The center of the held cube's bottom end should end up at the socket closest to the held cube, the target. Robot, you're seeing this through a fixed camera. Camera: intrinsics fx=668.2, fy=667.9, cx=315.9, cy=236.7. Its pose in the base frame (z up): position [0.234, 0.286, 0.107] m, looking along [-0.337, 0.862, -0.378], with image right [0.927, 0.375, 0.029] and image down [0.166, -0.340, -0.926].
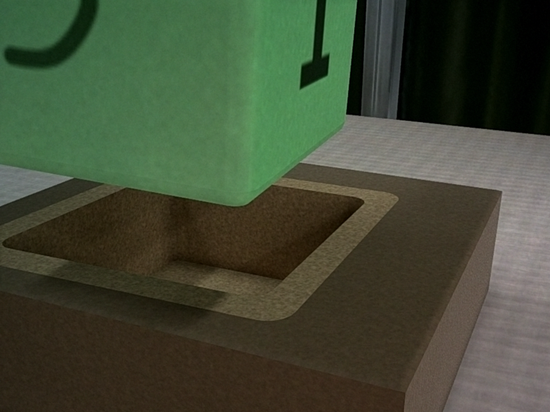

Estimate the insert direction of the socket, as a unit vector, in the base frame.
[0.00, 0.00, -1.00]

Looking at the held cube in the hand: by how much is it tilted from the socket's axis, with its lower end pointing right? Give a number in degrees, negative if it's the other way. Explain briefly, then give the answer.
Lower end at (170, 143)
30 mm back along its center line: (169, 17)
If it were straight, that would be at (163, 17)
The difference has a component of 5.9 px right
At about 4.4 px/mm, that's 5.9 / 4.4 = 1.3 mm
Its upper end leans asin(1.3 / 30) = 2° that way, so its lower end points left
Final answer: -2

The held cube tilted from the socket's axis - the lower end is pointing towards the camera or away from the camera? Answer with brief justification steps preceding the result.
If it were straight, the held cube would be seen about 76° from end-on
It's seen about 74° from end-on
Its upper end leans 76 - 74 = 2° towards the camera, so its lower end points away from the camera
Final answer: away

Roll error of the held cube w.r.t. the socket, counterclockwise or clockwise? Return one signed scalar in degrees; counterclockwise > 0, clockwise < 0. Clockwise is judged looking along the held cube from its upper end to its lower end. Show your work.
Across its lower end, its midline runs from (51, 122) to (302, 166)
Matched to the socket, that would run from (58, 120) to (297, 168)
So it's rolled about 4° counterclockwise
Final answer: 4

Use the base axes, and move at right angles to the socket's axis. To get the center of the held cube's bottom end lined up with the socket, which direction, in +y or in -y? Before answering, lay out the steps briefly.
Move right ≈ 7.2 mm, along [0.84, 0.54, 0.00]
Move away from the camera ≈ 15.1 mm, along [-0.54, 0.84, 0.00]
y: 7.2 × 0.54 + 15.1 × 0.84 = 16.6 mm
Final answer: +y

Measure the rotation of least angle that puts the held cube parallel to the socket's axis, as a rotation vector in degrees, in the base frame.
[0, -3, 0]

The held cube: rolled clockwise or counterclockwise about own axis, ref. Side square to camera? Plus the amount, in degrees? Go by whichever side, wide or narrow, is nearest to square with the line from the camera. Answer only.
clockwise, 29 degrees

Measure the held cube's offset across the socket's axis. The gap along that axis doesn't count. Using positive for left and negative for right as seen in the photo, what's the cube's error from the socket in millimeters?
+7.2 mm

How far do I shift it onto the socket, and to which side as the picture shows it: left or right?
7.2 mm to the right

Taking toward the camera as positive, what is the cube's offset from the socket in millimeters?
15.1 mm

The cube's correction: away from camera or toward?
Away from the camera.
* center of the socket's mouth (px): (201, 219)
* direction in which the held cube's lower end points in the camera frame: [-0.08, 0.91, 0.40]
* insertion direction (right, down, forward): [-0.03, 0.93, 0.38]
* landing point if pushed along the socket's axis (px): (175, 240)
